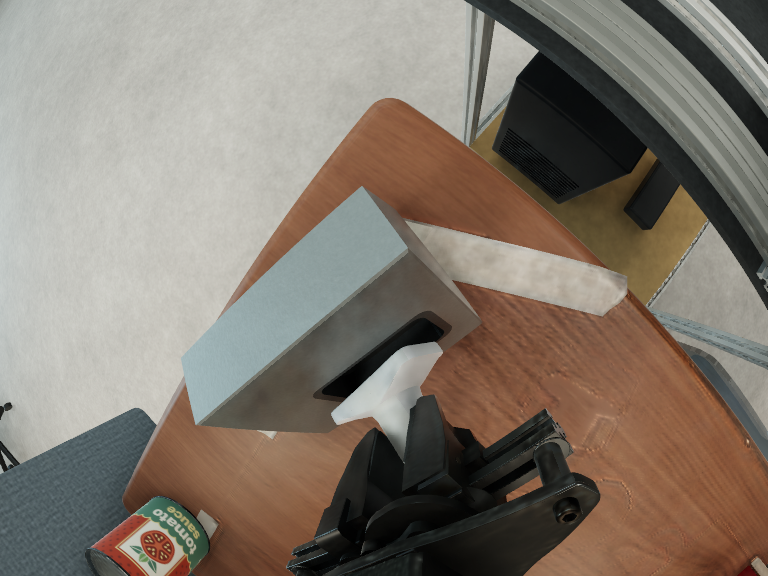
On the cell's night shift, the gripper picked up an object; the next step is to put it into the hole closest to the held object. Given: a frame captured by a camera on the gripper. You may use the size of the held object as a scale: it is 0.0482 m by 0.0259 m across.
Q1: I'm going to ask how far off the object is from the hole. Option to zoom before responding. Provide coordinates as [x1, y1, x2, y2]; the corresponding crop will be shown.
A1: [230, 260, 490, 520]
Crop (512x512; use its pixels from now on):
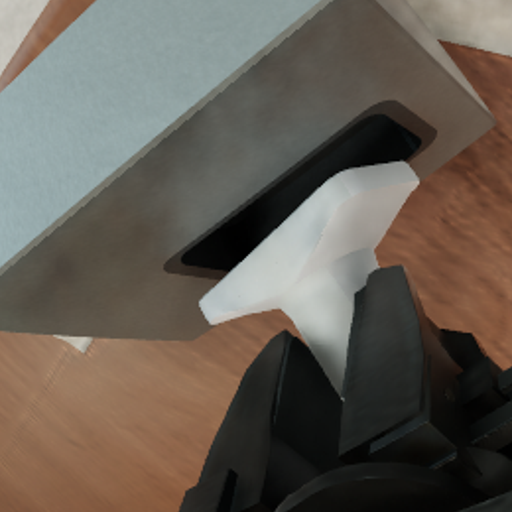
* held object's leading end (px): (299, 235)
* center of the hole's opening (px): (304, 202)
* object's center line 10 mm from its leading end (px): (325, 277)
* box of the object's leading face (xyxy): [189, 157, 413, 307]
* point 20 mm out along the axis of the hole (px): (350, 286)
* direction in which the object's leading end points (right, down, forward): [-0.51, -0.74, 0.44]
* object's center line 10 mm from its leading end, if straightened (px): (322, 277)
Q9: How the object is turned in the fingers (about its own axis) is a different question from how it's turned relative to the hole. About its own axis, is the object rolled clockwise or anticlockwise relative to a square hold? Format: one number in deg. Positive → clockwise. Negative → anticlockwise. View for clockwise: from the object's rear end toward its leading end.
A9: -12
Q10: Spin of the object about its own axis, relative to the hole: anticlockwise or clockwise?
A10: anticlockwise
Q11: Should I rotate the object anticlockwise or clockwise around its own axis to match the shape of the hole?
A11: clockwise
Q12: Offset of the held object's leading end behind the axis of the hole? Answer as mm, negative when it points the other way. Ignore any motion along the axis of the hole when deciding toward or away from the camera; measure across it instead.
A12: 0.5
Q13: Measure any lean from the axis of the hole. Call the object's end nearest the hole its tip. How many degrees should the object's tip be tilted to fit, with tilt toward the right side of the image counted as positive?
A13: 3°
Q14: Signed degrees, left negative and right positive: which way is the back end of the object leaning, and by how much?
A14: +3°
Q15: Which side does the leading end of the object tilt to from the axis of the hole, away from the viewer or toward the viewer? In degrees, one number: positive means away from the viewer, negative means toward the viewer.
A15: -6
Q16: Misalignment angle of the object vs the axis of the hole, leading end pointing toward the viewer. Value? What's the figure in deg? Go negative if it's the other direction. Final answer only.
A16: 6
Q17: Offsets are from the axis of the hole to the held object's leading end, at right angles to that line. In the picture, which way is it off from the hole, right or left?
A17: left
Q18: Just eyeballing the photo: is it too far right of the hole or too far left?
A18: It's too far left.
